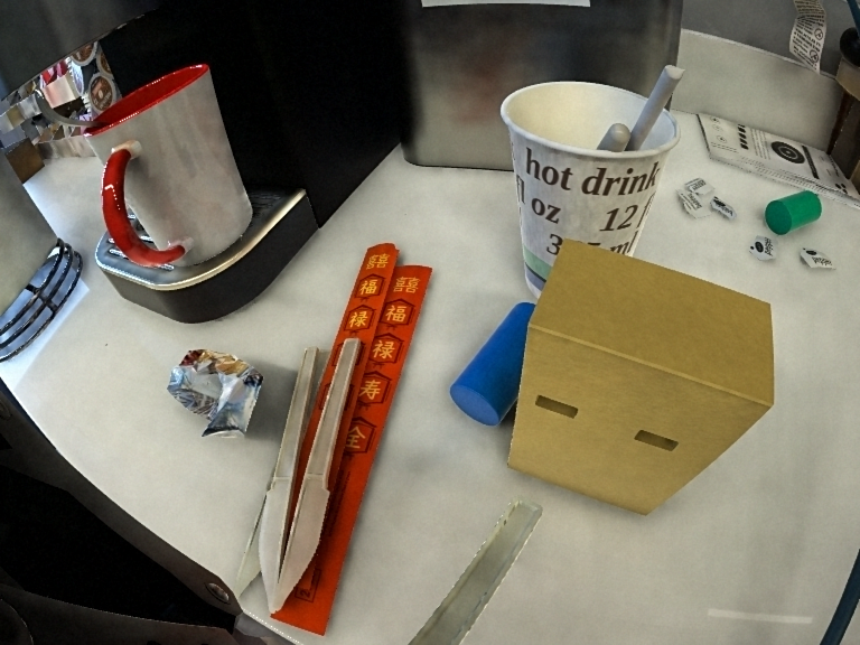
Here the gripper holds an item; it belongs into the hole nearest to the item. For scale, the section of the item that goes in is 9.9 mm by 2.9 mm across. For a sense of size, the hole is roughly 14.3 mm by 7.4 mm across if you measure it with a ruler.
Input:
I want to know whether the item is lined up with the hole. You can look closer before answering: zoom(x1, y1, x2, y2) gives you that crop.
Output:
zoom(360, 290, 710, 640)
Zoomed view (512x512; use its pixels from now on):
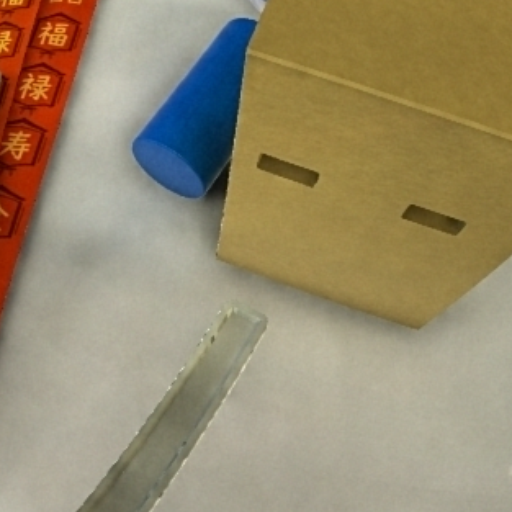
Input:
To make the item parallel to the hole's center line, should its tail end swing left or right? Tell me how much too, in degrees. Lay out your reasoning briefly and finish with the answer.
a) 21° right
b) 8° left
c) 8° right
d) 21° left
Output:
Leading end at [249, 309]
30 mm back along its center line: [166, 439]
If it were straight, that would be at [185, 449]
The difference has a component of 22.4 px left
At about 5.45 px/mm, that's 22.4 / 5.45 = 4.1 mm
Its tail end leans asin(4.1 / 30) = 8° that way, so its leading end points right
Answer: c
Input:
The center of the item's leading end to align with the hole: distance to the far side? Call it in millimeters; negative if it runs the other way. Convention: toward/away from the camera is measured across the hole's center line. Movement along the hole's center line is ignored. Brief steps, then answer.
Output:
Leading end at [249, 309], hole at [287, 170]
Gap along the axis ≈ 34.1 mm
Pushed straight in, it lands at [304, 168]
Its miss has a component of 8.0 px to the near side
Scale that way ≈ 2.24 px/mm
Offset = 8.0 / 2.24 = 3.6 mm
Answer: 3.6
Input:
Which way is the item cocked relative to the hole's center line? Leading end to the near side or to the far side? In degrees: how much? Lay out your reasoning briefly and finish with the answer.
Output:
If it were straight, the item would be seen about 73° from end-on
It's seen about 72° from end-on
Its tail end leans 73 - 72 = 1° to the near side, so its leading end points to the far side
Answer: 1° to the far side
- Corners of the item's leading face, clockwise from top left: [228, 296], [271, 317], [270, 322], [228, 301]
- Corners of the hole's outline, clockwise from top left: [259, 152], [320, 173], [314, 188], [256, 168]
